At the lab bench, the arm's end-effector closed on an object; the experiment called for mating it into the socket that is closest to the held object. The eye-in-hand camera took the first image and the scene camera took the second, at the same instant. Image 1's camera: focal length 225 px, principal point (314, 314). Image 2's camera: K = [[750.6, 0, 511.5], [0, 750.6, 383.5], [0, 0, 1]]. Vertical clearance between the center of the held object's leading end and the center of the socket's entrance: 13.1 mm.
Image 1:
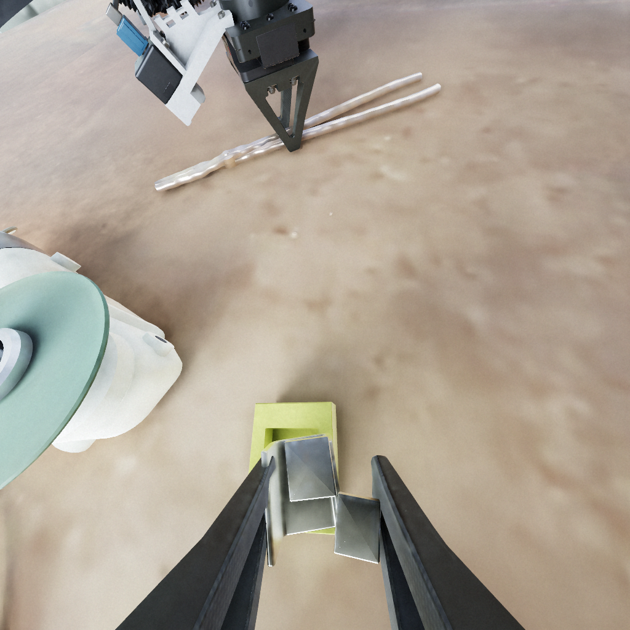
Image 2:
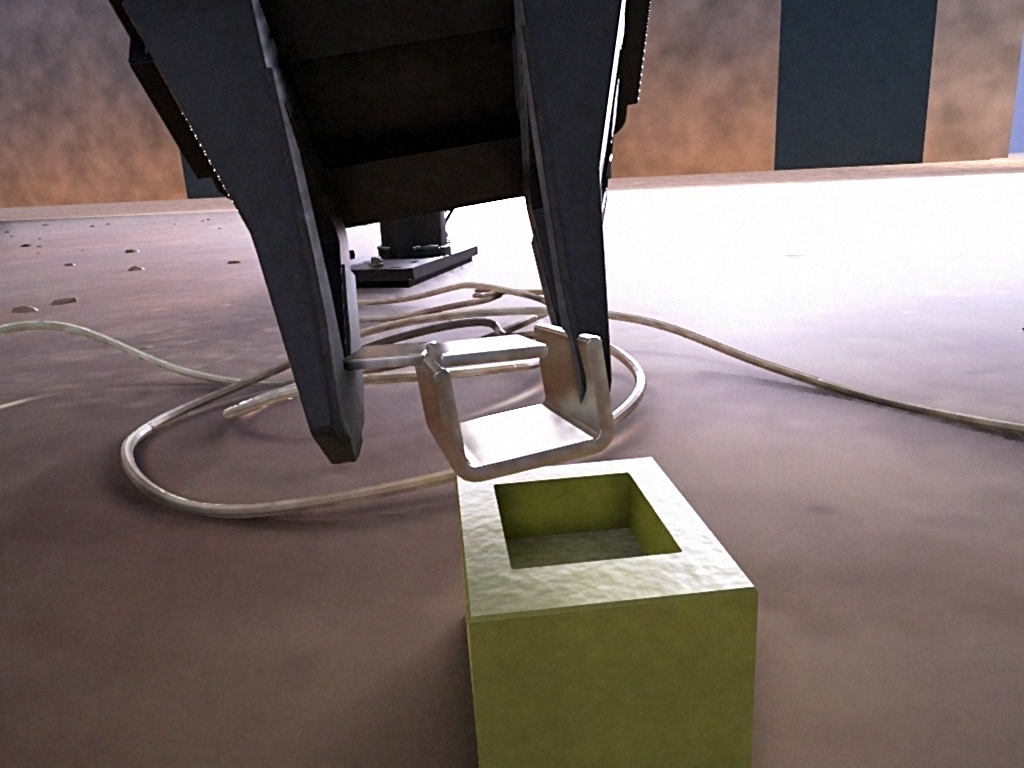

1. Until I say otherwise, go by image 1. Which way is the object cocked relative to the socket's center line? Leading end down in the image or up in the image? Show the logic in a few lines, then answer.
Leading end at (305, 479)
20 mm back along its center line: (301, 502)
If it were straight, that would be at (294, 494)
The difference has a component of 7.7 px down in the image
At about 3.81 px/mm, that's 7.7 / 3.81 = 2.0 mm
Its rear end leans asin(2.0 / 20) = 6° that way, so its leading end points up in the image
So: up

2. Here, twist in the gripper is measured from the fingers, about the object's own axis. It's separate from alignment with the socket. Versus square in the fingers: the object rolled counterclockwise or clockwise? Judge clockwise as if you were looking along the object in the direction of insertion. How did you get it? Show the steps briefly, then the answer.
Across its leading end, its midline runs from (276, 484) to (334, 475)
Square in the fingers, that would run from (276, 479) to (335, 480)
So it's rolled about 9° counterclockwise
So: counterclockwise

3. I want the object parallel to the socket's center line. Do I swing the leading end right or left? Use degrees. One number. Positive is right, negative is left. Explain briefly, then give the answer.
Leading end at (305, 479)
20 mm back along its center line: (301, 502)
If it were straight, that would be at (294, 494)
The difference has a component of 6.9 px right
At about 2.99 px/mm, that's 6.9 / 2.99 = 2.3 mm
Its rear end leans asin(2.3 / 20) = 7° that way, so its leading end points left
So: 7

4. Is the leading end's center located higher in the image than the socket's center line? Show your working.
Leading end at (305, 479), socket at (289, 467)
Gap along the axis ≈ 13.1 mm
Pushed straight in, it lands at (311, 472)
Its miss has a component of 5.0 px down in the image
Scale that way ≈ 2.56 px/mm
Offset = 5.0 / 2.56 = 2.0 mm
So: no

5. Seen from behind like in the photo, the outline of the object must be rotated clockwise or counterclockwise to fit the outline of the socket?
clockwise

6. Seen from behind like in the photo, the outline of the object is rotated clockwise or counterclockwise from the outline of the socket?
counterclockwise

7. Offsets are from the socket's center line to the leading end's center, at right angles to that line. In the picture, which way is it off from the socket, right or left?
right
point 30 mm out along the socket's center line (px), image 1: (268, 483)
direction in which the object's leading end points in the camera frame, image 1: [0.03, 0.32, 0.95]
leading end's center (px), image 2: (515, 445)
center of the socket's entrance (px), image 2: (577, 514)
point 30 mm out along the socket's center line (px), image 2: (572, 347)
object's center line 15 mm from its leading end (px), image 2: (499, 360)
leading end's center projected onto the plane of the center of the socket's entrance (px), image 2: (518, 515)
